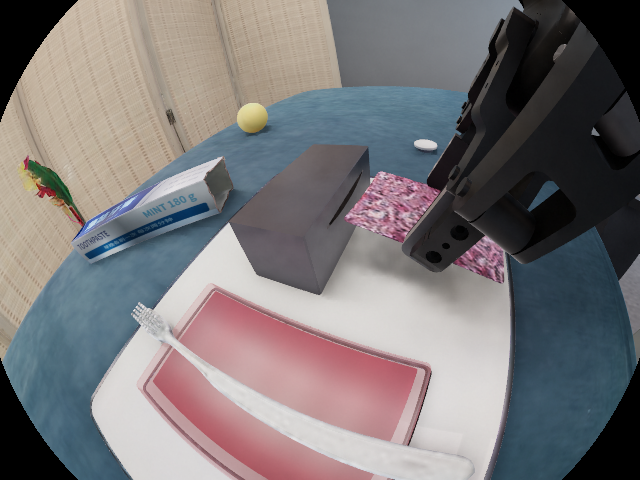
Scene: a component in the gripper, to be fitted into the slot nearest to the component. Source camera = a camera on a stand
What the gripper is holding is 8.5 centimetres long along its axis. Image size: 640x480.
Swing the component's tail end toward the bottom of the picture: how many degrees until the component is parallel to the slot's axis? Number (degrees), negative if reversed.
-10

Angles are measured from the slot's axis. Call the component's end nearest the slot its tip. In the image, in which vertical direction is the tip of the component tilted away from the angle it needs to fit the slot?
Up

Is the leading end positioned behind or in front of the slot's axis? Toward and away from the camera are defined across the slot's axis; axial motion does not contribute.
in front

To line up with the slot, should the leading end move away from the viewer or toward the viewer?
away

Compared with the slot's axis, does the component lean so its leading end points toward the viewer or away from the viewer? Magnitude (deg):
0 deg

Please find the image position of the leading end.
(363, 193)

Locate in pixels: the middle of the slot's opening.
(348, 196)

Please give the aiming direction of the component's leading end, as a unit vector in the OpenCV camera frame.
[-0.86, -0.34, 0.37]

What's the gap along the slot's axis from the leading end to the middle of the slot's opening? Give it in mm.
9.9 mm

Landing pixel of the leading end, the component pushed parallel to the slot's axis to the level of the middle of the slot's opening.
(346, 191)

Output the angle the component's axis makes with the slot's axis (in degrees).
10 deg
